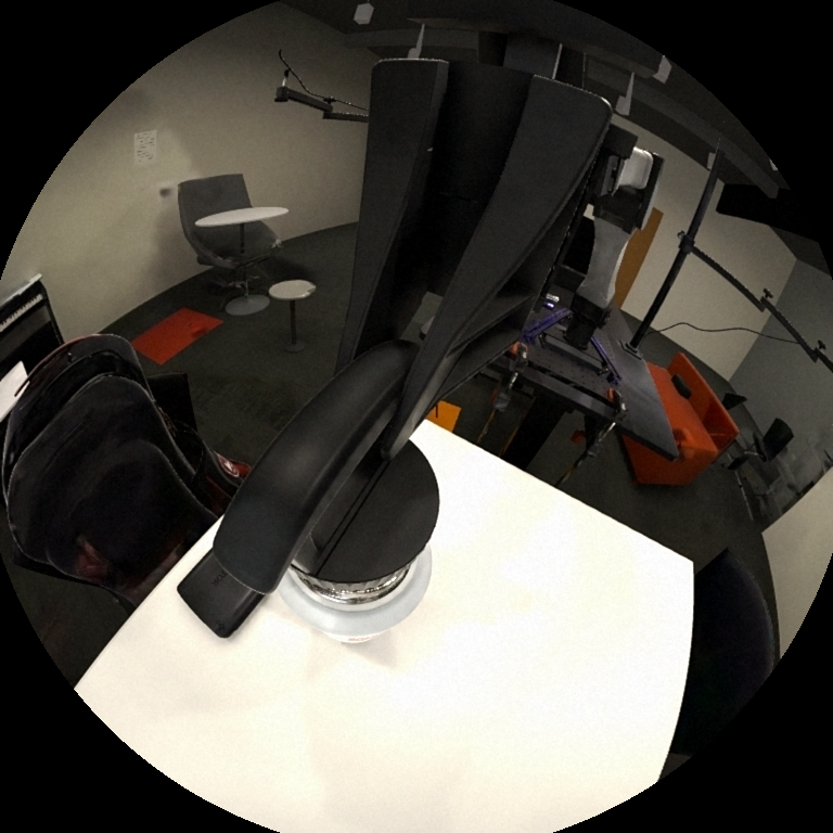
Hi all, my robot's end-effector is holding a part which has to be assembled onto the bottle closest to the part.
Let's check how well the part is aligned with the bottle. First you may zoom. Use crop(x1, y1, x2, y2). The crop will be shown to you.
crop(210, 380, 570, 740)
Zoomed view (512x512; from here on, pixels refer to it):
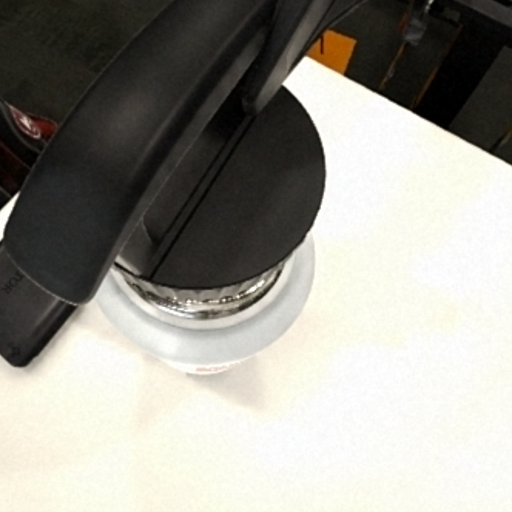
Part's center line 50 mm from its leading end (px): (192, 85)
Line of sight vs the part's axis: 23°

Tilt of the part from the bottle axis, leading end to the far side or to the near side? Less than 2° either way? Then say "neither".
Far side
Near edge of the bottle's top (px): (200, 307)

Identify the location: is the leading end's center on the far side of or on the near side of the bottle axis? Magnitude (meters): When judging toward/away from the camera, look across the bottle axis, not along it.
Far side, 0.0044 m

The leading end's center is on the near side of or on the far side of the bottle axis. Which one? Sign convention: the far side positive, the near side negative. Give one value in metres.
0.0044
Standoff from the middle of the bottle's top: 0.0107 m
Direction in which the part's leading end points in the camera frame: [-0.18, 0.66, 0.73]
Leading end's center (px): (194, 187)
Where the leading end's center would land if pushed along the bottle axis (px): (194, 201)

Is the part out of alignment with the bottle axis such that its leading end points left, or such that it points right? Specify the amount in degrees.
Right, 1°
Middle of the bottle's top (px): (199, 214)
